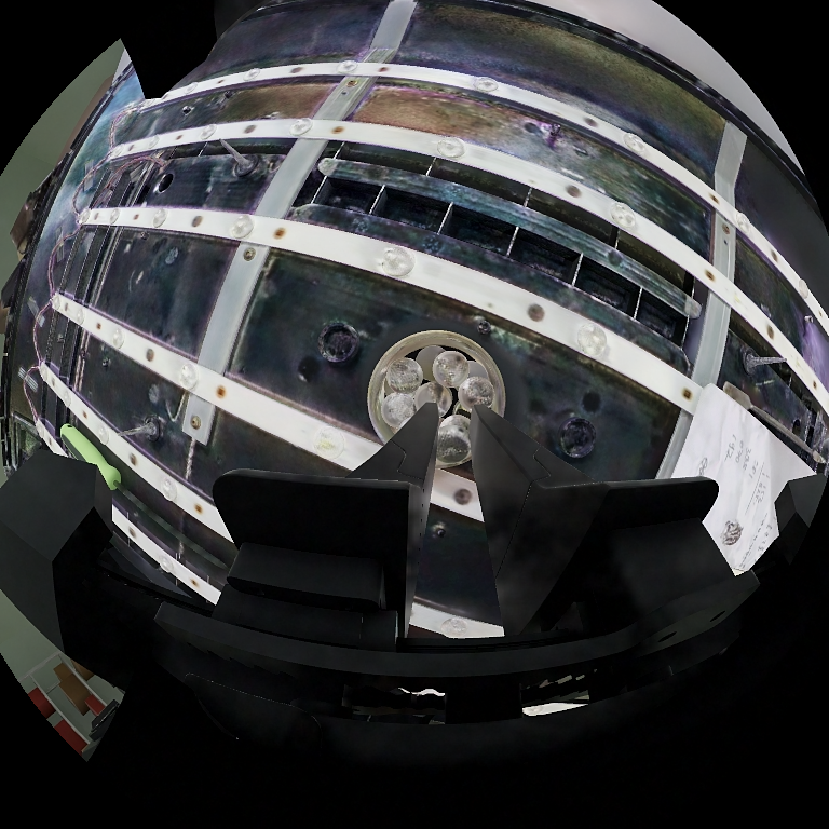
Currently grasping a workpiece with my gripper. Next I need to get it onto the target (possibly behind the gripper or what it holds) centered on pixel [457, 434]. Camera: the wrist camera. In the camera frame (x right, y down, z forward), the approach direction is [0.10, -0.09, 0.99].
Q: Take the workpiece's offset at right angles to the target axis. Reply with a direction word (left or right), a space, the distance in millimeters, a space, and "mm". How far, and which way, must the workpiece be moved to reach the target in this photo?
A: right 2.9 mm

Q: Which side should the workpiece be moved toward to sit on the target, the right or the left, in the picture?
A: right

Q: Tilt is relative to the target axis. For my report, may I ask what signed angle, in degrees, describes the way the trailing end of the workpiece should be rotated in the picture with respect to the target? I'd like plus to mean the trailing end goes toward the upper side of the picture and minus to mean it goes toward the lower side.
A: +20°

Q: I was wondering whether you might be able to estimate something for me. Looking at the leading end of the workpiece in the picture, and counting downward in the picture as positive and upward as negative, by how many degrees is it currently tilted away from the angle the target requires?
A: -20°

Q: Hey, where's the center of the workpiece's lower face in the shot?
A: [450, 443]

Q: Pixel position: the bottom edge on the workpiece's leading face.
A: [449, 461]

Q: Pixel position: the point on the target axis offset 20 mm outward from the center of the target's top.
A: [458, 442]

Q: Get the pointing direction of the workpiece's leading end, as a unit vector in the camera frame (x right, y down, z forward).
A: [0.04, -0.42, 0.91]

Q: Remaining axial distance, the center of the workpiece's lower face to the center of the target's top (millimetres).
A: Can't tell exactly when looking along the axis: about 15 to 30 mm. A side view would settle it.

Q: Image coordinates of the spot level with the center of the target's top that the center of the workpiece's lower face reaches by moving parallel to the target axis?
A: [450, 435]

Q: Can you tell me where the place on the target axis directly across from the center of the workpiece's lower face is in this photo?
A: [458, 441]

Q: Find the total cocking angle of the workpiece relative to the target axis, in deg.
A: 20
